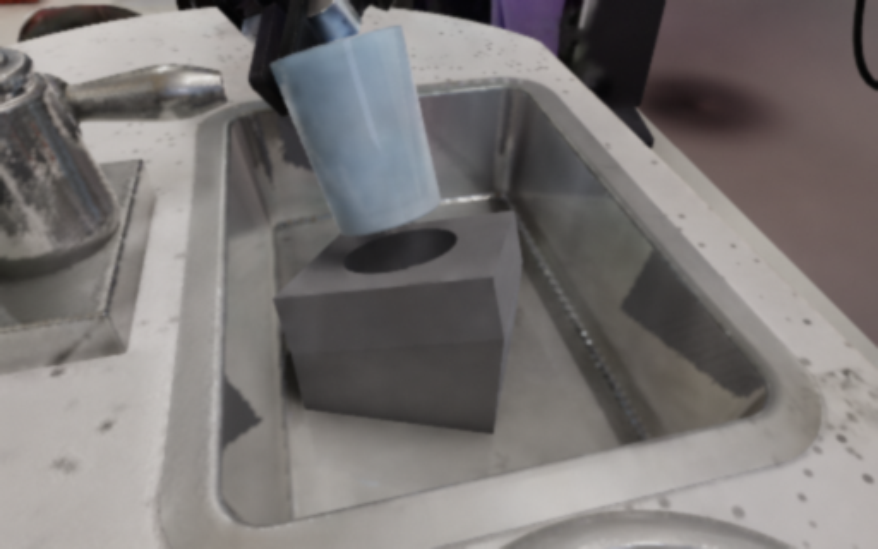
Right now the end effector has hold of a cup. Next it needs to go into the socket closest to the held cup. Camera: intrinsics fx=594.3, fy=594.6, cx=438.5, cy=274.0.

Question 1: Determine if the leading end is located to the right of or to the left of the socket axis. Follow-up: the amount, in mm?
left, 1 mm

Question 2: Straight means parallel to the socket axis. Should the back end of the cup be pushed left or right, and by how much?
Right, 4°

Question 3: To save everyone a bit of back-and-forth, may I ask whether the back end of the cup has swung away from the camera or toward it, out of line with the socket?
Away

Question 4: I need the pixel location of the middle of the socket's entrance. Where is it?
(400, 249)

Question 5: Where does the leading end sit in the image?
(390, 216)

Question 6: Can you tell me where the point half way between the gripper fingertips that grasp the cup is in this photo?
(284, 92)

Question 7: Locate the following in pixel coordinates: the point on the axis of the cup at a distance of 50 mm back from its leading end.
(349, 88)

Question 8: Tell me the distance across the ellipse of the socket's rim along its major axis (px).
117 px

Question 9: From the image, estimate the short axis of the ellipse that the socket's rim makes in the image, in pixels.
37 px

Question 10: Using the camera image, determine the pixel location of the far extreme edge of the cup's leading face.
(388, 206)

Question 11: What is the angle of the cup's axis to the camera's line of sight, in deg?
77°

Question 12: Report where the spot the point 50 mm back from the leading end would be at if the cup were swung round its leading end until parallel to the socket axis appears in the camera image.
(358, 85)

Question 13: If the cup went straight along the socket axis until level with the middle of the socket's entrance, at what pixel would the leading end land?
(398, 249)
